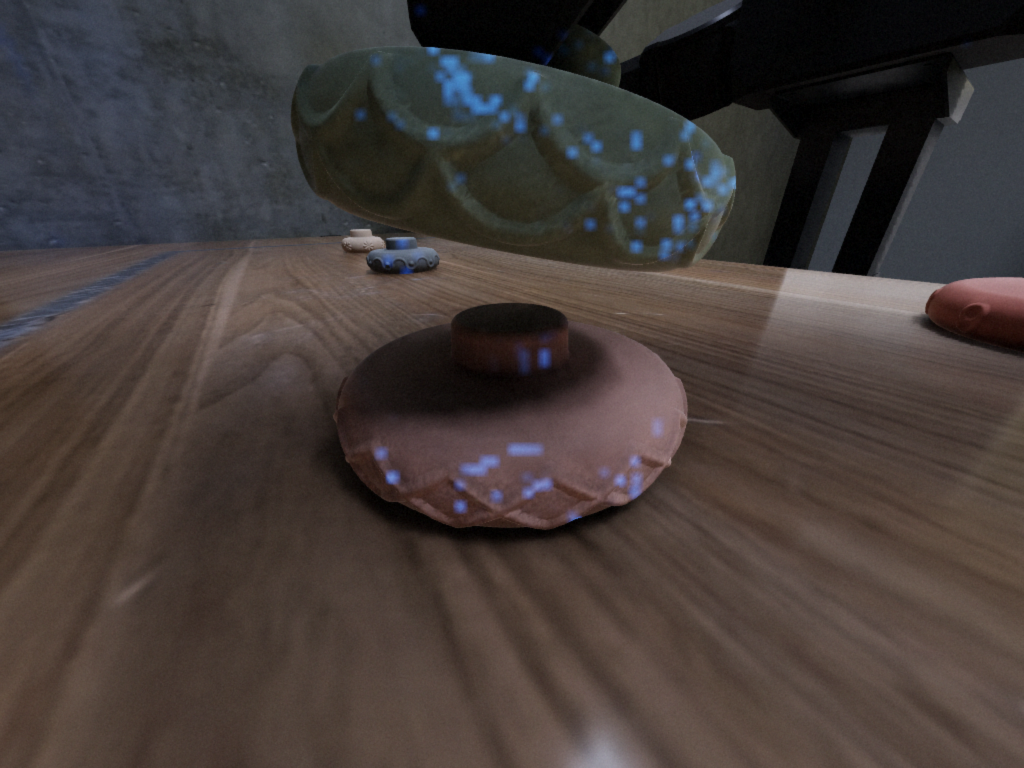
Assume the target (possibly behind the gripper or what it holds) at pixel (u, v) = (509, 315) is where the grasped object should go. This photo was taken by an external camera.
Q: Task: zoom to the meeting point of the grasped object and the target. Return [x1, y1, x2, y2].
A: [270, 0, 820, 550]
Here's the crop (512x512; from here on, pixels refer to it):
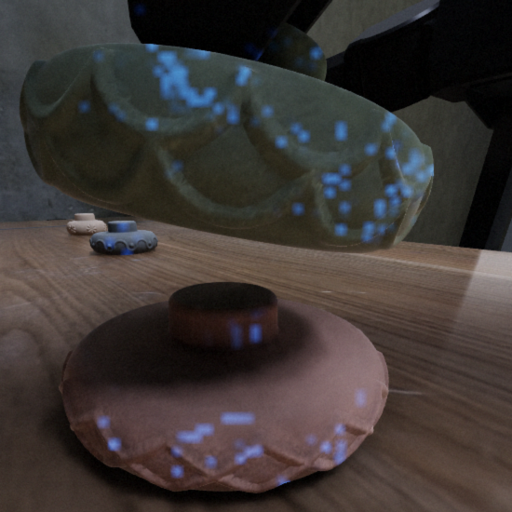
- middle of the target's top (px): (222, 293)
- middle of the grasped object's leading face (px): (223, 220)
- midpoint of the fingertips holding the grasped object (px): (193, 96)
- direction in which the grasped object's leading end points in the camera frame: [-0.17, 0.88, 0.45]
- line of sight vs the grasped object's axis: 86.3°
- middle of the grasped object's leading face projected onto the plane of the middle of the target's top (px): (224, 298)
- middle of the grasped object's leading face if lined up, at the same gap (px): (221, 218)
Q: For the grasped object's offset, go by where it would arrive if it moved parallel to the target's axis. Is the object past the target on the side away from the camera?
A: No
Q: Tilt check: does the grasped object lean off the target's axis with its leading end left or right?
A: left
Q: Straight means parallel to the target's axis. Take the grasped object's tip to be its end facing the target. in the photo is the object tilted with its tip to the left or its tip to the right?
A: left
